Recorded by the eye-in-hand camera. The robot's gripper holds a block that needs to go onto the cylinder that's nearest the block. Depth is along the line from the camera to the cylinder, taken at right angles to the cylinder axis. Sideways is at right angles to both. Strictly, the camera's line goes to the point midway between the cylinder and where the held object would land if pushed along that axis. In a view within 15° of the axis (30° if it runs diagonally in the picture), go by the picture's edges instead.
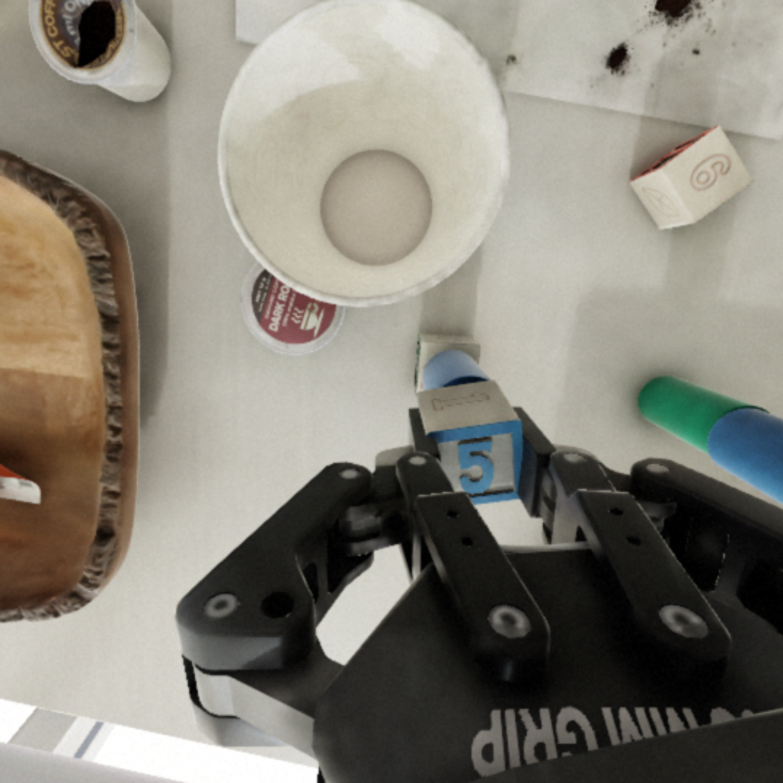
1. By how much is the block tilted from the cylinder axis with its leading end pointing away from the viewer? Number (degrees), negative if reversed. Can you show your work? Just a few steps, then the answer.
If it were straight, the block would be seen about 19° from end-on
It's seen about 30° from end-on
Its back end leans 30 - 19 = 11° away from the viewer, so its leading end points toward the viewer
Answer: -11

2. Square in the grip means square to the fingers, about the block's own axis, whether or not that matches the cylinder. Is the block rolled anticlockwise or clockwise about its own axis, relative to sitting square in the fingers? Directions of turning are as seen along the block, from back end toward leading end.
anticlockwise

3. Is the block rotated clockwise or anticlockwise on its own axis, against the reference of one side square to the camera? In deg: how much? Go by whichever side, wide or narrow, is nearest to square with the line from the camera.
clockwise, 13°
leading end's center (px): (459, 421)
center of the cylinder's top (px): (469, 413)
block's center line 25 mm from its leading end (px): (473, 457)
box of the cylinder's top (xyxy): [431, 376, 507, 447]
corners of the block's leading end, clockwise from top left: (415, 391), (496, 379), (500, 449), (425, 459)
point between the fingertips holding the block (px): (462, 433)
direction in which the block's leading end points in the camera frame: [0.02, -0.38, 0.92]
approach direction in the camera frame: [0.08, -0.21, 0.97]
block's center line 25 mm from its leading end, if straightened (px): (469, 445)
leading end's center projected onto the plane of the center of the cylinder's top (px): (457, 416)
